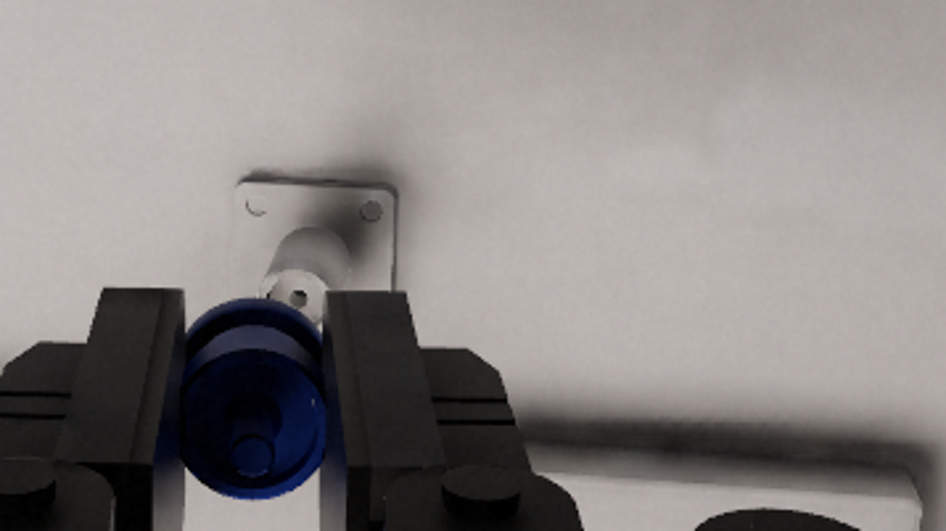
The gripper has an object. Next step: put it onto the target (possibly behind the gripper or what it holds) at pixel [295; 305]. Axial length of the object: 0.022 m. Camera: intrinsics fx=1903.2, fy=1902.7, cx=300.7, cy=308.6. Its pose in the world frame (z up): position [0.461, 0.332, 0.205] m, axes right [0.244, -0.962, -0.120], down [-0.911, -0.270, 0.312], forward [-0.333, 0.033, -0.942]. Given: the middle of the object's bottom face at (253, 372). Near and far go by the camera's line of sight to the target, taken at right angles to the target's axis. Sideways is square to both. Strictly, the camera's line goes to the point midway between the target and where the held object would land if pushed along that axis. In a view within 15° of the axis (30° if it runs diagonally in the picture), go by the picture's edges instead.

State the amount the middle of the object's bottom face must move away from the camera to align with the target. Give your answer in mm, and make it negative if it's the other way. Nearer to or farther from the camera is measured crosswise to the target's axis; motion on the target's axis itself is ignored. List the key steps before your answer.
Leading end at (253, 372), target at (295, 305)
Gap along the axis ≈ 25.3 mm
Pushed straight on, it lands at (289, 286)
Its miss has a component of 15.3 px nearer to the camera
Scale that way ≈ 9.31 px/mm
Offset = 15.3 / 9.31 = 1.6 mm
=> +1.6
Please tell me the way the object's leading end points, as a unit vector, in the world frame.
[-0.08, 0.12, -0.99]
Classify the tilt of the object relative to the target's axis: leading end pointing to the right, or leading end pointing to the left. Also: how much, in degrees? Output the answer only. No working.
Left, 6°
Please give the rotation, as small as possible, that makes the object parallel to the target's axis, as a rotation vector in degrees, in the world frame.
[-7, -5, 0]
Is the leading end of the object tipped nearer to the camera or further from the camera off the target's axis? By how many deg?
Further, 5°
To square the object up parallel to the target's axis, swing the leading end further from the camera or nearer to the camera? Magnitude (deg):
Nearer, 5°
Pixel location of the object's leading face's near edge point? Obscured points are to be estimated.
(281, 300)
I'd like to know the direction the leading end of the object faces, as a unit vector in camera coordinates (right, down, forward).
[-0.02, -0.27, 0.96]
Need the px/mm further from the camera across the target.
9.3
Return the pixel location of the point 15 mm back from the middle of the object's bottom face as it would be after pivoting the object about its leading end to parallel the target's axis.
(227, 436)
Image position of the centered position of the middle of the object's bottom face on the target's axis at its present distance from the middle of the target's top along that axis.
(260, 394)
